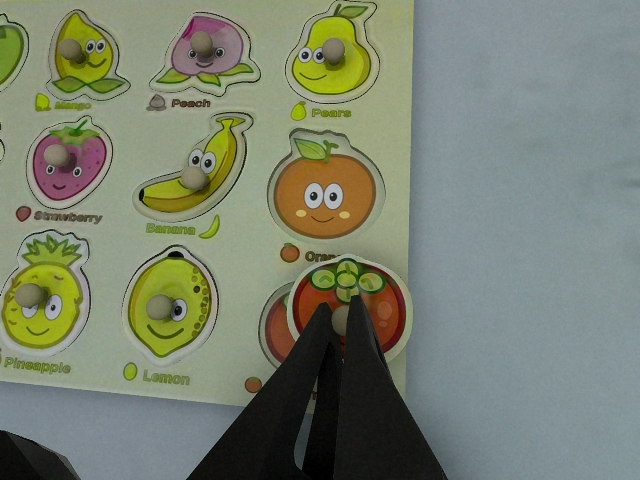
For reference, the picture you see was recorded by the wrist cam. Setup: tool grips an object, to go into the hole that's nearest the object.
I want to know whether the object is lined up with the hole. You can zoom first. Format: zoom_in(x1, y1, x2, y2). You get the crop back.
zoom_in(230, 140, 570, 480)
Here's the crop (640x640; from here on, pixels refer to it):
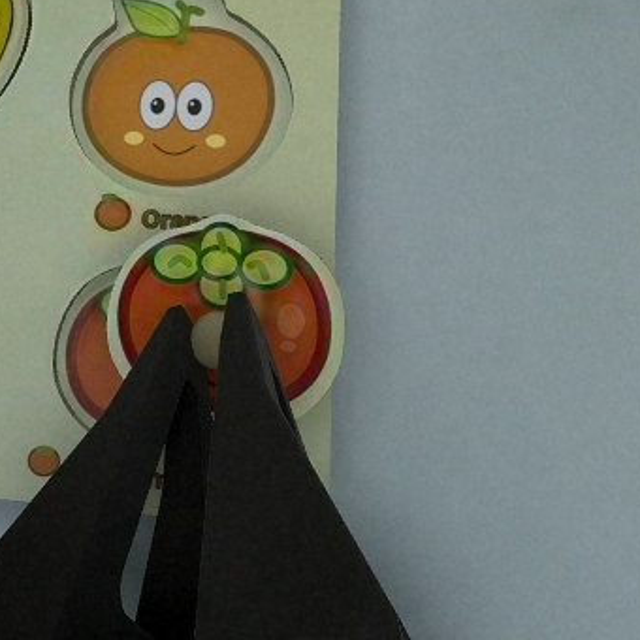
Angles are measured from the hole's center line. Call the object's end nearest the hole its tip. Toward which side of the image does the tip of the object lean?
Right
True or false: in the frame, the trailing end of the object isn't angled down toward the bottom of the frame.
False
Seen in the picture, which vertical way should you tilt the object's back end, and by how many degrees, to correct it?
Up, 6°
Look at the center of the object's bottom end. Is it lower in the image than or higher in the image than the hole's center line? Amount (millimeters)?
Higher, 8.8 mm
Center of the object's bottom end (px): [222, 320]
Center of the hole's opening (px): [162, 356]
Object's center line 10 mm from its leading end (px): [212, 326]
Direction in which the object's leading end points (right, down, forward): [0.30, 0.07, 0.95]
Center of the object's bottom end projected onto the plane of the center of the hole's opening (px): [224, 320]
